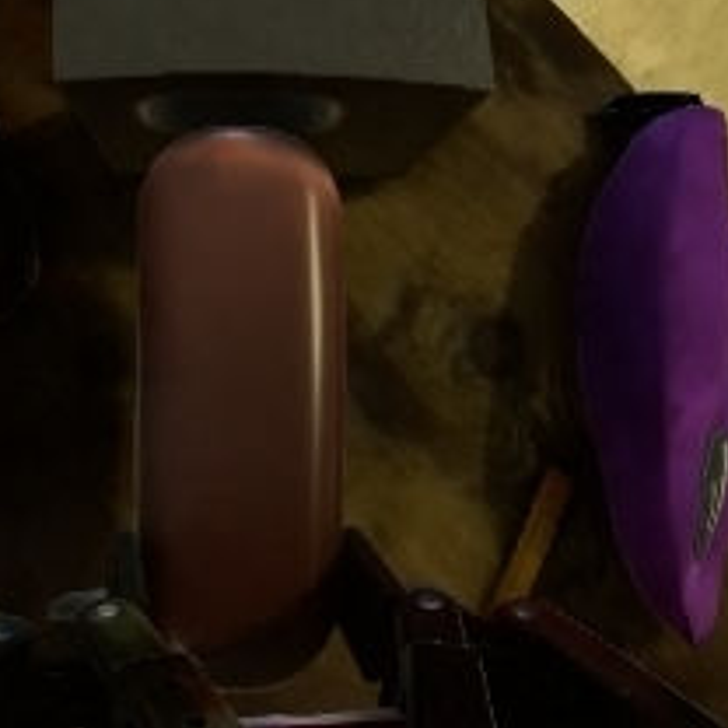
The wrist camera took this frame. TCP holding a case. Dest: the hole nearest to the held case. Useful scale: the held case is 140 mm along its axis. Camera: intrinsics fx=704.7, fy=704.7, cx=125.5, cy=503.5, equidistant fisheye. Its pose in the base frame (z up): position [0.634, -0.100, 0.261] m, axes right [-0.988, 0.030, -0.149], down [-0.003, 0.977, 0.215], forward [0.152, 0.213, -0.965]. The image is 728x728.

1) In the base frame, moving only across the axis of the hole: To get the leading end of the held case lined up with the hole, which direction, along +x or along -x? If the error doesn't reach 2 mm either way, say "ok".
ok

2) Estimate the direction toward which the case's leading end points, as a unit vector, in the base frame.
[-0.02, -0.99, -0.12]

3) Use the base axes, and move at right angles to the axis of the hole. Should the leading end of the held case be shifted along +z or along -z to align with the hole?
-z

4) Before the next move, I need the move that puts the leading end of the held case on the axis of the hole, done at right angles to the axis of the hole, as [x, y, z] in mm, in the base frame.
[-0.6, 0.0, -14.0]

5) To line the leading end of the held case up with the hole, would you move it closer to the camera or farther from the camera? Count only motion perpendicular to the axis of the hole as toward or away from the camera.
Farther

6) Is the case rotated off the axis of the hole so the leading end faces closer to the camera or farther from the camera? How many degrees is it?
7 degrees farther

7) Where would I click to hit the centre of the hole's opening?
(239, 113)

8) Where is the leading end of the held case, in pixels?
(237, 135)

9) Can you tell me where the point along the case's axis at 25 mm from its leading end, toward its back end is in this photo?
(240, 225)

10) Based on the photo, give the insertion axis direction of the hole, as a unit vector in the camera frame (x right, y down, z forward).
[0.00, -0.98, -0.22]

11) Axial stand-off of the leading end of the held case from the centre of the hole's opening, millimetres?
11.0 mm

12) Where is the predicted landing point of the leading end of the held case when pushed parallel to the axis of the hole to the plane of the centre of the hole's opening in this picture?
(236, 96)
